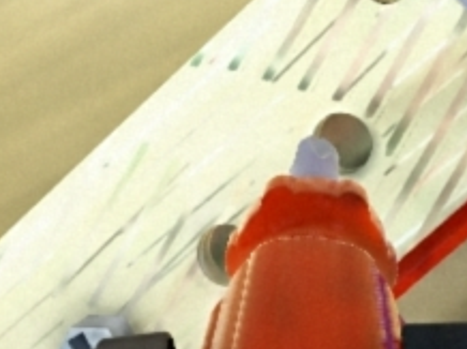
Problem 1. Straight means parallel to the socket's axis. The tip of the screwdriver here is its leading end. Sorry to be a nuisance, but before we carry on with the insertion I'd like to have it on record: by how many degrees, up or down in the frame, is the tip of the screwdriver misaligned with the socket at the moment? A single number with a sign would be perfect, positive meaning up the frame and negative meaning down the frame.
+10°

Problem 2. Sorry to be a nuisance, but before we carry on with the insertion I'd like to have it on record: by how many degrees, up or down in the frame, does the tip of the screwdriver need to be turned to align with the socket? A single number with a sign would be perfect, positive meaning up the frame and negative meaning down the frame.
-10°

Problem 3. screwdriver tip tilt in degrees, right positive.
-13

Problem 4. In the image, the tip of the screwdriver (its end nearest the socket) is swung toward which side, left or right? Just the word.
left

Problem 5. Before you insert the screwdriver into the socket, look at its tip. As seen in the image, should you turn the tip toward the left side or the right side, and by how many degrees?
The right side, 13 degrees

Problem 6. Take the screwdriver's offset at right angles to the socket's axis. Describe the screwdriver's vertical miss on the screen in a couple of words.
Too far up
